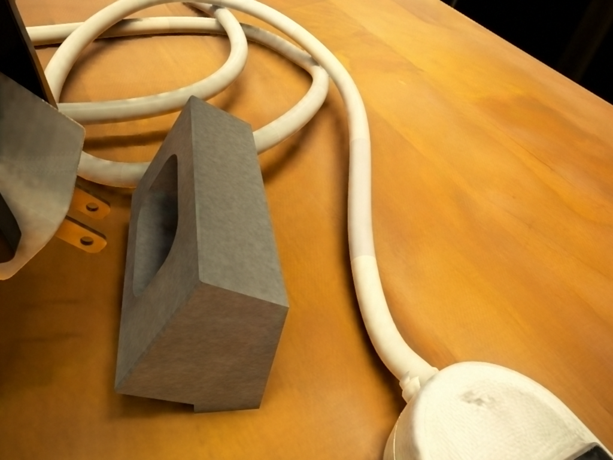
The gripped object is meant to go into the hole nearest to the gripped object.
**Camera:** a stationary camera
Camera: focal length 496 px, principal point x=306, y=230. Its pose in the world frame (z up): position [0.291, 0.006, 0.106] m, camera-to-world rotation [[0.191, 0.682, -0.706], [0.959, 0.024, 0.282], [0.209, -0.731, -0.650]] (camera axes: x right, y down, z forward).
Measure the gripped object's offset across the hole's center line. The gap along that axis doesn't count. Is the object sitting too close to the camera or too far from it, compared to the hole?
Too close
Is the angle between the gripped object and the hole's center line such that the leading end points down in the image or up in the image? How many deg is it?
11° down
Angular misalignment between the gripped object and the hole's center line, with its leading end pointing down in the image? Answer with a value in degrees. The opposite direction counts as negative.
11
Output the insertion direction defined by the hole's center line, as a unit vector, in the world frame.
[0.00, 0.91, -0.40]
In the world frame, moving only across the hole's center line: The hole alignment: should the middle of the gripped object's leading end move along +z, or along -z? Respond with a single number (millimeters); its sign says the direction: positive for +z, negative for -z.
2
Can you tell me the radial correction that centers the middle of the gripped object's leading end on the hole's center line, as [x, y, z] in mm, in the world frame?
[-7.8, 0.7, 1.5]
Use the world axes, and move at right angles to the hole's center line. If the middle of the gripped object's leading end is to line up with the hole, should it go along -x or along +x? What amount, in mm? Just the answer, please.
8 mm -x
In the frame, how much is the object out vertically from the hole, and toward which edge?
6 mm, toward the bottom edge
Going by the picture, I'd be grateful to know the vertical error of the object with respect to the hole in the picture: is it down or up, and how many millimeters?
Down, 6 mm
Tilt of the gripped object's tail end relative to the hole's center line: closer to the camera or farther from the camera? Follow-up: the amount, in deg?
10° closer
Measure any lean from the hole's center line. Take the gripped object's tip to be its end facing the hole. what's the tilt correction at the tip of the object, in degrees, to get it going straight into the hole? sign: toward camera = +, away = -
+10°
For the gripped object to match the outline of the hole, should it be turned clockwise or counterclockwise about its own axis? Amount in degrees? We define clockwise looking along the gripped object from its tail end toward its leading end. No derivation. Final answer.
0°
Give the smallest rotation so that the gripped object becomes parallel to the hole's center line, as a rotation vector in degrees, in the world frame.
[15, 0, 0]
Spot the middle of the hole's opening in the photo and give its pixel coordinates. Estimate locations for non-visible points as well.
x=155, y=221
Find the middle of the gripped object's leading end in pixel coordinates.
x=105, y=229
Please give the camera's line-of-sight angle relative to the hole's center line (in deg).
75
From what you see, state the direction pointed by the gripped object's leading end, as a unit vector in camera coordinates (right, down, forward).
[0.62, 0.47, 0.63]
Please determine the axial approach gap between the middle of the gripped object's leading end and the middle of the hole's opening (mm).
13
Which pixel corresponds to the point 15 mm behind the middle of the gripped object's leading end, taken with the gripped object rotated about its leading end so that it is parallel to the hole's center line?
x=43, y=210
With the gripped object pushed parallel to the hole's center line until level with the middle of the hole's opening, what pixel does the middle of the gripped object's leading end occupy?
x=152, y=244
